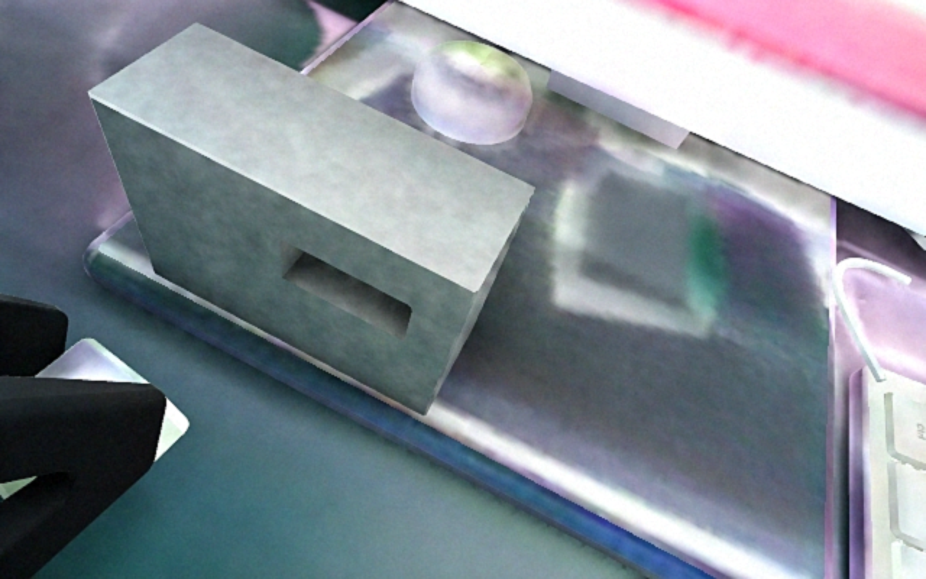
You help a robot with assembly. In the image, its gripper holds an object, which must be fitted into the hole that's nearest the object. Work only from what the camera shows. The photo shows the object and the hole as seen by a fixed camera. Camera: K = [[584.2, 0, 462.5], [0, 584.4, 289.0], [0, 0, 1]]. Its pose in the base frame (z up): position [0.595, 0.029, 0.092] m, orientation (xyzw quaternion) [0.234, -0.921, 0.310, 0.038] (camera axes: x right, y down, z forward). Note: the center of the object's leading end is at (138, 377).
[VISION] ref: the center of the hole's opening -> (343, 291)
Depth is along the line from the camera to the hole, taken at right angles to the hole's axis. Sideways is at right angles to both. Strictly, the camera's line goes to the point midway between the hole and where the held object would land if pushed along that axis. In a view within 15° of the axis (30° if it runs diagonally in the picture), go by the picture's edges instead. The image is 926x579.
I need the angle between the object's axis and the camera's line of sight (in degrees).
87°
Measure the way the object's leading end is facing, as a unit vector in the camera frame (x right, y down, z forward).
[0.58, -0.66, 0.49]
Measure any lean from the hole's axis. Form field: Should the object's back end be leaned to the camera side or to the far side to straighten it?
The back end should be leaned 9° to the camera side.
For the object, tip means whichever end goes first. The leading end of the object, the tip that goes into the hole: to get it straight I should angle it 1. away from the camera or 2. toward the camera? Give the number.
1
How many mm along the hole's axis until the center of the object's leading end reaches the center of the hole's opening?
32 mm
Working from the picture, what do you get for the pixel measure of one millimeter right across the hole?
5.2
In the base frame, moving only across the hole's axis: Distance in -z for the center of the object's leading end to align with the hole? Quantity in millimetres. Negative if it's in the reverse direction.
-3
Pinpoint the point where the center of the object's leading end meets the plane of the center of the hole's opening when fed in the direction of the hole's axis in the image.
(253, 254)
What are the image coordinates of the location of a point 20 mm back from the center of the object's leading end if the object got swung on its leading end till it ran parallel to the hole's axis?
(40, 482)
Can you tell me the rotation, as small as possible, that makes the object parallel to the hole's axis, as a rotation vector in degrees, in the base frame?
[6, 0, 10]
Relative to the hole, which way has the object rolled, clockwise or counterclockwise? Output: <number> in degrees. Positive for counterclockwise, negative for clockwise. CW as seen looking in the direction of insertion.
+21
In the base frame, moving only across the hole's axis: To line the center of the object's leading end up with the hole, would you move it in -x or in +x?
-x
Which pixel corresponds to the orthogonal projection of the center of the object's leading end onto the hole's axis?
(241, 427)
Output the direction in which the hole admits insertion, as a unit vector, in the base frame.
[0.00, -1.00, 0.00]
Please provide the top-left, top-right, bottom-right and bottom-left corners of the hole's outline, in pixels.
(279, 238), (413, 307), (403, 341), (281, 277)
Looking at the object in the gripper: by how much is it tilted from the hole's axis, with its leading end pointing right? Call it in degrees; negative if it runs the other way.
+8
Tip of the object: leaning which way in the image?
Right
